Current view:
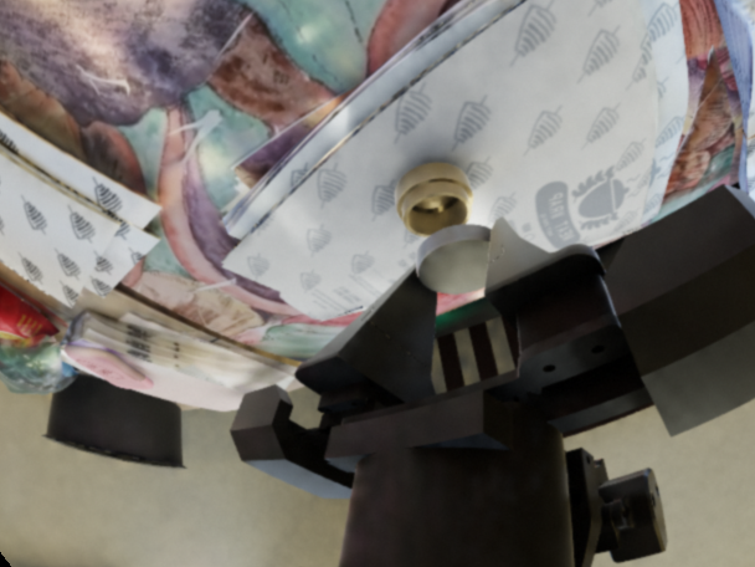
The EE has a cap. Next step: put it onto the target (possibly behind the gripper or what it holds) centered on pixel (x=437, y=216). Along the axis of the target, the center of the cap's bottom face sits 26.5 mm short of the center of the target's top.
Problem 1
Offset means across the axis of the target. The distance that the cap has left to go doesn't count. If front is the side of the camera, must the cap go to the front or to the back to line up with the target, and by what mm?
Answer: To the back, 3.8 mm.
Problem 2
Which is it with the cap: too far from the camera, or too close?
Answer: Too close to the camera, 3.8 mm.
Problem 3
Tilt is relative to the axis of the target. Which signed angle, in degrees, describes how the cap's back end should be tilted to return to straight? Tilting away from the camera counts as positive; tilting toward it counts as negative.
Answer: +5.7°
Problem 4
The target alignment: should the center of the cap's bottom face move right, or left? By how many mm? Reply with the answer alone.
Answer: Left, 6.1 mm
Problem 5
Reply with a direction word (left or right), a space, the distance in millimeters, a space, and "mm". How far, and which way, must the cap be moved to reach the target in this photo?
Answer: left 6.1 mm
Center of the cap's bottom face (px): (460, 254)
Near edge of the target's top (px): (431, 193)
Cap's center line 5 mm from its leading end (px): (462, 263)
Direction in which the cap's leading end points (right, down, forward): [-0.12, -0.72, 0.68]
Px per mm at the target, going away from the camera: 1.3
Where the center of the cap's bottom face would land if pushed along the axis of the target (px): (449, 208)
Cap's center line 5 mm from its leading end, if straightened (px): (462, 264)
